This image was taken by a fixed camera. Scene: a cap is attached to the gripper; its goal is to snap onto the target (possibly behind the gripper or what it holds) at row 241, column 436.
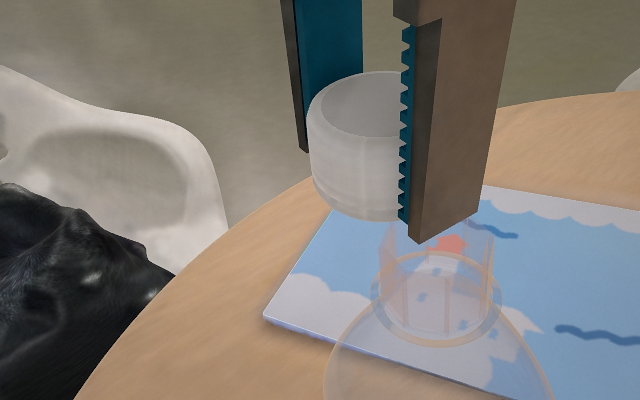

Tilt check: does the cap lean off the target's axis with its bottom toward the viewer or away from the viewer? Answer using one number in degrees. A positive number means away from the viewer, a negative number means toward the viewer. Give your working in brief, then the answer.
If it were straight, the cap would be seen about 56° from end-on
It's seen about 51° from end-on
Its top leans 56 - 51 = 5° toward the viewer, so its bottom points away from the viewer
Final answer: +5

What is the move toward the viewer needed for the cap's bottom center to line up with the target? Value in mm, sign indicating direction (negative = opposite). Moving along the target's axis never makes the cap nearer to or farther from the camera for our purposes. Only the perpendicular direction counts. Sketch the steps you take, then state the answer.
Bottom at (382, 181), target at (436, 241)
Gap along the axis ≈ 12.6 mm
Pushed straight on, it lands at (384, 222)
Its miss has a component of 19.8 px away from the viewer
Scale that way ≈ 2.56 px/mm
Offset = 19.8 / 2.56 = 7.7 mm
Final answer: +7.7

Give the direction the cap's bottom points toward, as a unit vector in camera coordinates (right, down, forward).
[0.08, 0.76, 0.65]

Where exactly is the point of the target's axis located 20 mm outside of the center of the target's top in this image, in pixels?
(436, 170)

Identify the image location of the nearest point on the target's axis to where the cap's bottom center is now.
(436, 198)

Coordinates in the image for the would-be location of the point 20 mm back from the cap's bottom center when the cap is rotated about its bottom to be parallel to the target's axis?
(377, 105)
